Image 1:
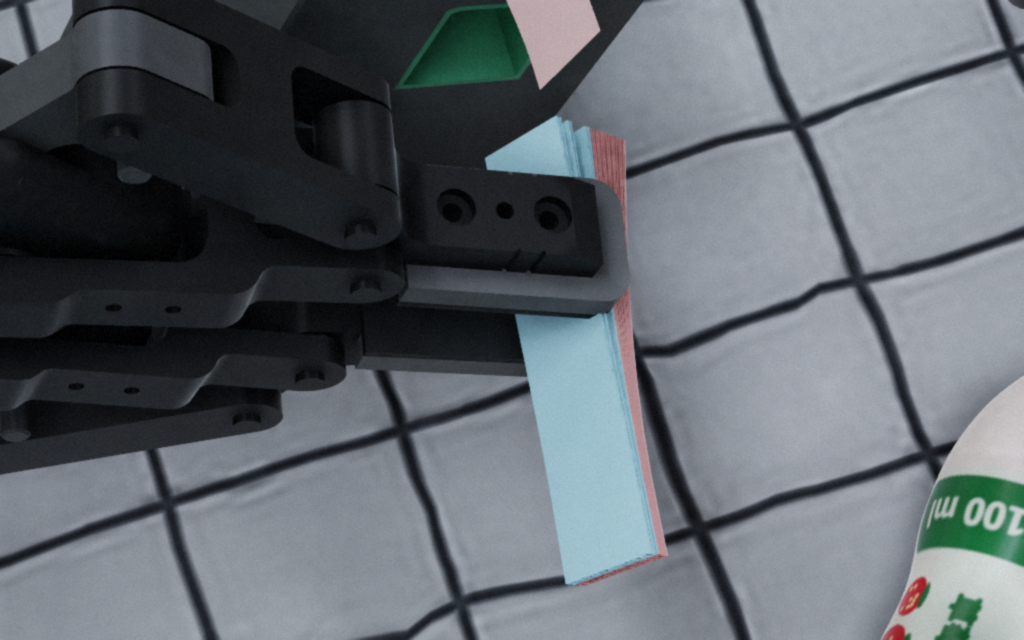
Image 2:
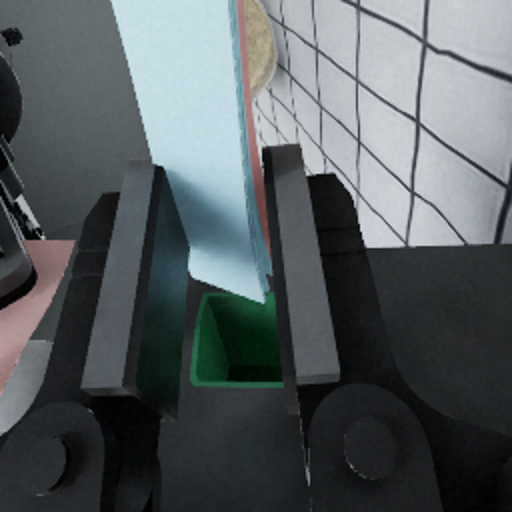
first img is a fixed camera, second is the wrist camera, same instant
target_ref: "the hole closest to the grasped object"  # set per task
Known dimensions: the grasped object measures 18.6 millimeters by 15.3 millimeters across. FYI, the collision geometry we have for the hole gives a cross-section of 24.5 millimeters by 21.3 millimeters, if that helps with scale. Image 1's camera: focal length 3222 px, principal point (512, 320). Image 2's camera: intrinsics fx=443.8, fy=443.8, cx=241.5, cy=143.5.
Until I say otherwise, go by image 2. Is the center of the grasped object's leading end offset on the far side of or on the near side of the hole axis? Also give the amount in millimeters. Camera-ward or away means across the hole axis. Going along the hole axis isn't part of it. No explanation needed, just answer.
far side, 6.9 mm
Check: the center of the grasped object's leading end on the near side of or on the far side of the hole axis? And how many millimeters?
far side, 6.9 mm
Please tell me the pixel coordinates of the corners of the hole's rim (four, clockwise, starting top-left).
(204, 296), (298, 295), (301, 382), (191, 381)
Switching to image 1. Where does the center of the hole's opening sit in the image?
(484, 45)
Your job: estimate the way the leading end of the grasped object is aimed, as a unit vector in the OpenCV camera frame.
[-0.11, -0.91, 0.41]
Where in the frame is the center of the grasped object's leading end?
(554, 146)
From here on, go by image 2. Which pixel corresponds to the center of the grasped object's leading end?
(239, 258)
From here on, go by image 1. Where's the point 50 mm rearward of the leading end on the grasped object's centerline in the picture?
(592, 422)
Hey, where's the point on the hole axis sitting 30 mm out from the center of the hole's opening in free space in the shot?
(533, 201)
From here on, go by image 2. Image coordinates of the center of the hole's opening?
(248, 335)
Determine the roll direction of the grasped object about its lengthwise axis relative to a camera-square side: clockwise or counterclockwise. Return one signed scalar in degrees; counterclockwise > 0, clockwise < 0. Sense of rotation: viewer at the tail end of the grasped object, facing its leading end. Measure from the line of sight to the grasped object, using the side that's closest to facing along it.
-35
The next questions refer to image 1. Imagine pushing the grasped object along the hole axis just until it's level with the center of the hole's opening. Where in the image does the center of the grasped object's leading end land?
(522, 44)
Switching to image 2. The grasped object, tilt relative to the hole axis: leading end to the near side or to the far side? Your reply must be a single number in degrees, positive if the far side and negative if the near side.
+9
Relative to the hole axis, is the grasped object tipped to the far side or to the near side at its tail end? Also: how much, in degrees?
near side, 9°
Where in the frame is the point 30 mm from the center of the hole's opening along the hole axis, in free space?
(229, 257)
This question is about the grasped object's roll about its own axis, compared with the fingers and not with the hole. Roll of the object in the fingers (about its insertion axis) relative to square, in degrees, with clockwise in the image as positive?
25°
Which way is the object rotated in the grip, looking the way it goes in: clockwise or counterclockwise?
clockwise
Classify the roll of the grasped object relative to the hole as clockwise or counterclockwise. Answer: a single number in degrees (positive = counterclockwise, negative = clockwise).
-20
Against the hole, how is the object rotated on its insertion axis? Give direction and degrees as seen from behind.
Clockwise 20°
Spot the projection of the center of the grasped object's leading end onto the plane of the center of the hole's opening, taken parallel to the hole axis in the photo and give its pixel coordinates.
(250, 308)
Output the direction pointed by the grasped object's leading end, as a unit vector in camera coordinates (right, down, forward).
[0.11, 0.67, 0.73]
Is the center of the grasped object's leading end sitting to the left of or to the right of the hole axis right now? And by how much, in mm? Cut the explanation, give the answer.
right, 2.0 mm
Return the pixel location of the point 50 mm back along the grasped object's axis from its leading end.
(200, 88)
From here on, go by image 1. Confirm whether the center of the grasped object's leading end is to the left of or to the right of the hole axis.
right
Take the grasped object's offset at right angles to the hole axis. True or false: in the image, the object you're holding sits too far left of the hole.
False
